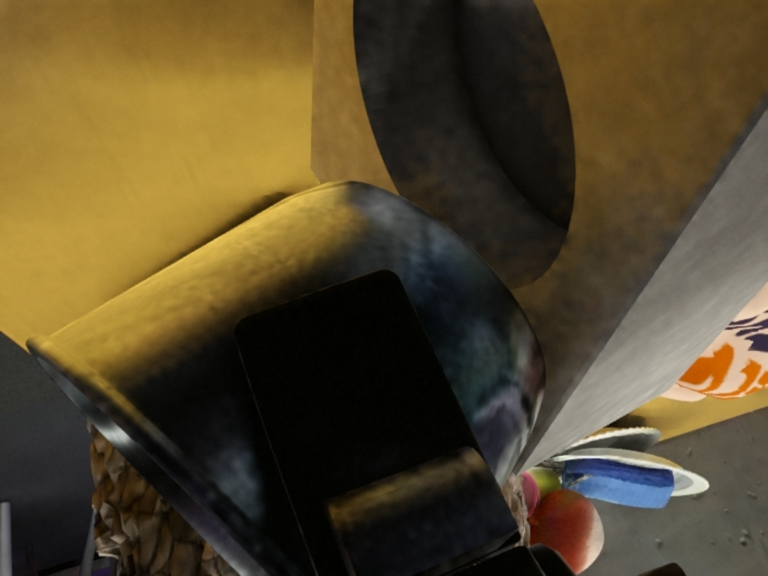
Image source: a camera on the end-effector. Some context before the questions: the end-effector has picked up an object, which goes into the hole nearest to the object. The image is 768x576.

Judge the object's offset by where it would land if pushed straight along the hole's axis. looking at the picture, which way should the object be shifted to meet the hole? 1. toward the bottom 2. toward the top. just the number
2
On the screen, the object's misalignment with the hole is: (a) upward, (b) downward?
(b) downward
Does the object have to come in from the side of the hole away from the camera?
Yes
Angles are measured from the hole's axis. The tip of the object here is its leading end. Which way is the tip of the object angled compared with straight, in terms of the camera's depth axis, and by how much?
Away from the camera, 6°
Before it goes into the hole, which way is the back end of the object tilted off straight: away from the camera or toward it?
The back end is tilted 6° toward the camera.
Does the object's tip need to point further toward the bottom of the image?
Yes
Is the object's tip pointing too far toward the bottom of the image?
No
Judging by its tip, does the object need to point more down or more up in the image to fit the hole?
down
